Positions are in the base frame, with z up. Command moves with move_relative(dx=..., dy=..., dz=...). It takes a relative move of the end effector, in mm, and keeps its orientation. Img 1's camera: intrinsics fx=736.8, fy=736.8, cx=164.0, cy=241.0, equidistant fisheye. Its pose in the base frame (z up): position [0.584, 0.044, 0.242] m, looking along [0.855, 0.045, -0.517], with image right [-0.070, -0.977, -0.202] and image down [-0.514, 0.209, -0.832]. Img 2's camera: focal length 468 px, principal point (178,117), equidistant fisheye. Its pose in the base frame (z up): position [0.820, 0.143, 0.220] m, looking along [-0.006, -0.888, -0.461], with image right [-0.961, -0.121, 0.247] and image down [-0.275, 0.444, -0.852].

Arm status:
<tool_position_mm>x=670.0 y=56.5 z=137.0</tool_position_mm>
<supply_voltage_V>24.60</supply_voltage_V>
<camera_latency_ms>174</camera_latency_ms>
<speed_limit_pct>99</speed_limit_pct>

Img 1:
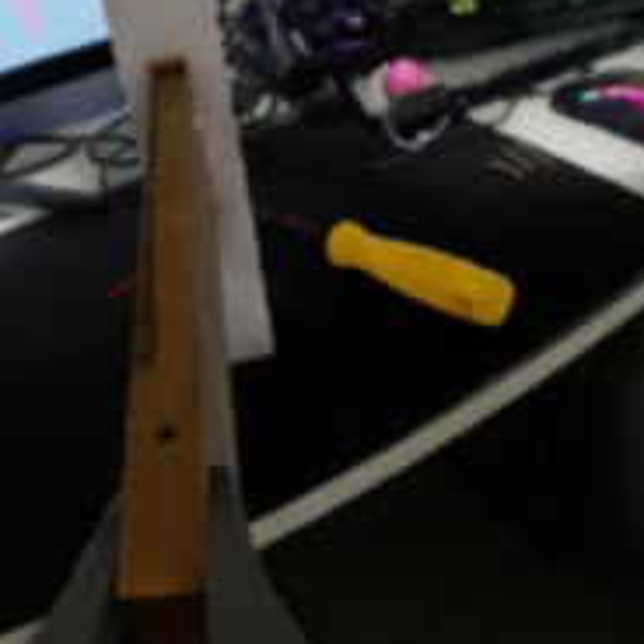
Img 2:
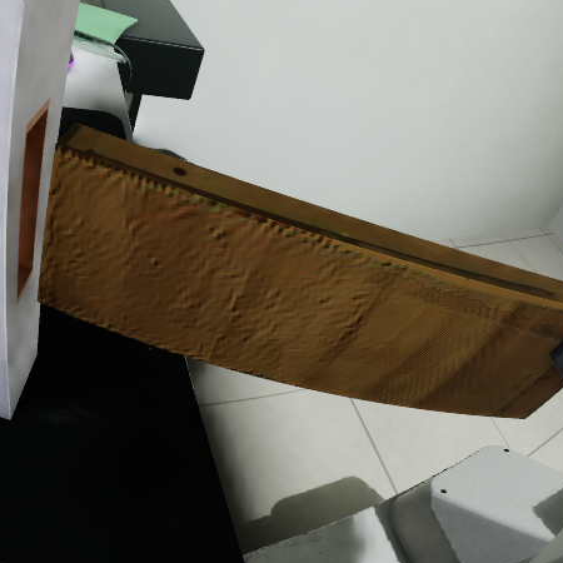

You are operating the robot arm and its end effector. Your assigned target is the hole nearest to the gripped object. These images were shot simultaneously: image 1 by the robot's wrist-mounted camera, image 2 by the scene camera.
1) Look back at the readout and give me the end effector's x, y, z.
x=670.0 y=56.5 z=137.0
